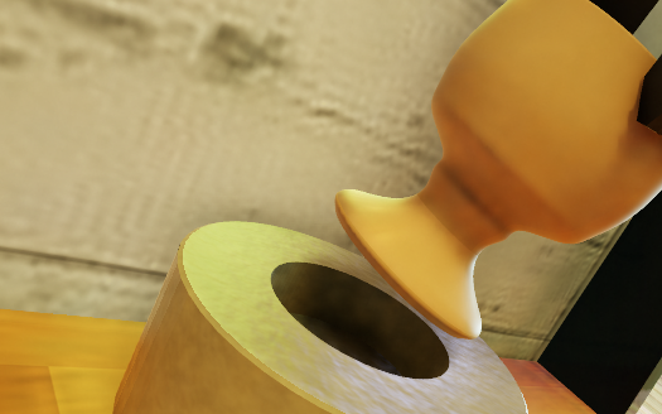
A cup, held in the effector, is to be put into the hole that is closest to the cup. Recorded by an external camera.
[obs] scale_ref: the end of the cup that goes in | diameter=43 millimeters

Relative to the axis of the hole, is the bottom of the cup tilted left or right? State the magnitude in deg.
16° left
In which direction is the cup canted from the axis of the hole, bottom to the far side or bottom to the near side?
Near side
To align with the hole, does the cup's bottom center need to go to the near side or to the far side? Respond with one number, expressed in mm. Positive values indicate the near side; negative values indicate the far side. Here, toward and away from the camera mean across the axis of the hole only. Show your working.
Bottom at x=401, y=268, hole at x=362, y=314
Gap along the axis ≈ 13.1 mm
Pushed straight in, it lands at x=374, y=318
Its miss has a component of 3.1 px to the far side
Scale that way ≈ 1.62 px/mm
Offset = 3.1 / 1.62 = 1.9 mm
Answer: +1.9
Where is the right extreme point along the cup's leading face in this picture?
x=470, y=338
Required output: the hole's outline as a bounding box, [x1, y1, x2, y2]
[271, 262, 449, 378]
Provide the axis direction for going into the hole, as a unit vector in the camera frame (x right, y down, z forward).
[-0.45, 0.85, 0.28]
